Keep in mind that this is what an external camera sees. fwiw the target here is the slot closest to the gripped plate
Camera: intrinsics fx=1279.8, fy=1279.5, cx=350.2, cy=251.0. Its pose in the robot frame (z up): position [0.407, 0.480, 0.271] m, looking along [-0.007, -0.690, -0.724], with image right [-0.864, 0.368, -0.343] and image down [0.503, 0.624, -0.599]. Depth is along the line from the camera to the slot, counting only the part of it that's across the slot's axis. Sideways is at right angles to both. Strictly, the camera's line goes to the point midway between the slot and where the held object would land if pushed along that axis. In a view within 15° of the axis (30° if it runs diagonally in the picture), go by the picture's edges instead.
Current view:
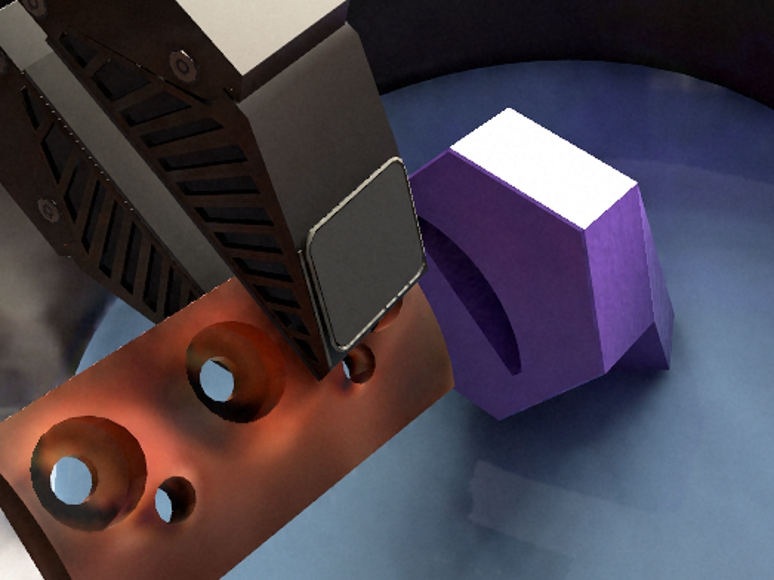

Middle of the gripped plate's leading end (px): [407, 291]
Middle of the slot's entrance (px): [474, 291]
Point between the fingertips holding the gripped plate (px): [348, 331]
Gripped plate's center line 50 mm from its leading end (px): [185, 446]
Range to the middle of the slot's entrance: 24.7 cm
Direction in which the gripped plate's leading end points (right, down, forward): [0.65, -0.42, 0.63]
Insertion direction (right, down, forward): [0.58, -0.41, 0.70]
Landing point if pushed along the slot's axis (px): [501, 217]
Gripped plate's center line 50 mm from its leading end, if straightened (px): [208, 448]

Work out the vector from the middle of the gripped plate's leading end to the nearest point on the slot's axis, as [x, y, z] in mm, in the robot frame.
[10.3, -0.7, -15.3]

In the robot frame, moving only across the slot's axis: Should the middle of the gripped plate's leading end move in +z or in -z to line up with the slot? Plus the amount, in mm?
-z, 15.3 mm

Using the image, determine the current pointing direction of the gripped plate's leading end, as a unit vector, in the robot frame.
[-0.78, -0.45, -0.43]

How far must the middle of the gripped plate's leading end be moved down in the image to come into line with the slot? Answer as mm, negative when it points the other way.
7.5

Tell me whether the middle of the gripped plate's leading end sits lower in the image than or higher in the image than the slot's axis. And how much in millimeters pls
Higher, 7.5 mm

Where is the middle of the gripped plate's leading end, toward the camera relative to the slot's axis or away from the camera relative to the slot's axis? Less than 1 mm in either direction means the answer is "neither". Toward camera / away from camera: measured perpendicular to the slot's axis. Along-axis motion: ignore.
Toward

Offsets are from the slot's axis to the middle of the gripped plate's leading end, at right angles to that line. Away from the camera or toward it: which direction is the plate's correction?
Away from the camera.

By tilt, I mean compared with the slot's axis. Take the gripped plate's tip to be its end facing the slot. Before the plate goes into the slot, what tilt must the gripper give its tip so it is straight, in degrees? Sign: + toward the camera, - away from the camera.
-5°
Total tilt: 6 degrees
